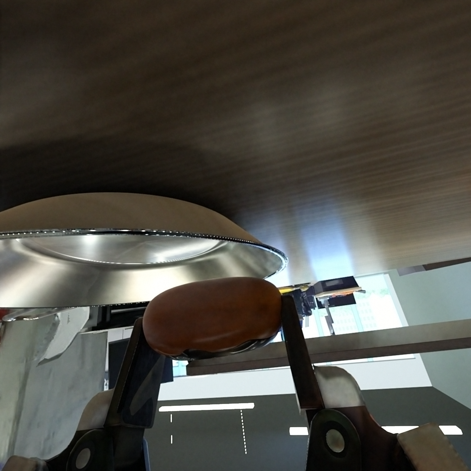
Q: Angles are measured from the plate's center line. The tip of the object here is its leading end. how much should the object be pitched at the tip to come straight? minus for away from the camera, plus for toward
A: +2.3°

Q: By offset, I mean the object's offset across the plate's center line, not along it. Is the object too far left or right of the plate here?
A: right

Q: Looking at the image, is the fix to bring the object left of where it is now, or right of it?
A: The fix is to bring it left.

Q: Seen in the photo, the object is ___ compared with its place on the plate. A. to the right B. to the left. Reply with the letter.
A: A
